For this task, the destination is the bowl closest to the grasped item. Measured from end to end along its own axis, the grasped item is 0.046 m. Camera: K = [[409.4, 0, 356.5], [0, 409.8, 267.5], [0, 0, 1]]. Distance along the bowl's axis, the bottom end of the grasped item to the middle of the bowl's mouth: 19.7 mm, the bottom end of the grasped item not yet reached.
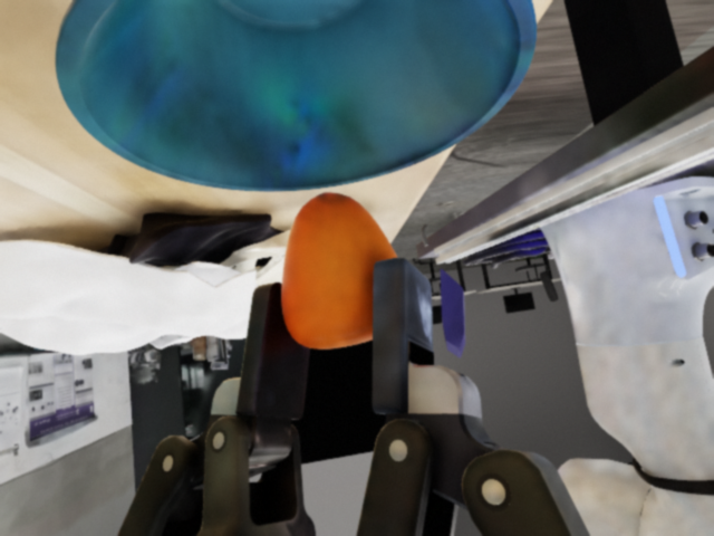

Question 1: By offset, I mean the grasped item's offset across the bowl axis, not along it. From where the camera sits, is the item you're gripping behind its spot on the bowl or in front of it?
Behind
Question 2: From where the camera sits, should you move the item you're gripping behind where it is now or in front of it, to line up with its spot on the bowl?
In front
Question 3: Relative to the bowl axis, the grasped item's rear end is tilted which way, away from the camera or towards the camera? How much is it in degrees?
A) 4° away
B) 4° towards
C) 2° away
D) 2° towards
A
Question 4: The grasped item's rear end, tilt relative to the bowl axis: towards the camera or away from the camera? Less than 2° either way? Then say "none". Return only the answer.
Away
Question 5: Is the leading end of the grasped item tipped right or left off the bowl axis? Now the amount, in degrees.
Left, 1°
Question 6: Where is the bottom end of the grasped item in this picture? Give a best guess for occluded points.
[326, 192]
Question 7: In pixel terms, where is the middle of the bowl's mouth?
[313, 118]
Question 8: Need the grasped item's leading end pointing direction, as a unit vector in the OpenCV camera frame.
[-0.17, -0.98, 0.07]
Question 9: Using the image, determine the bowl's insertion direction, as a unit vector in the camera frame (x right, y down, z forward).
[-0.15, -0.98, 0.14]
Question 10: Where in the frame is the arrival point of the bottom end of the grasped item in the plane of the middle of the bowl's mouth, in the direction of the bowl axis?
[317, 131]
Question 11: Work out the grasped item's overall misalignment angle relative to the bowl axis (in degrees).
4°
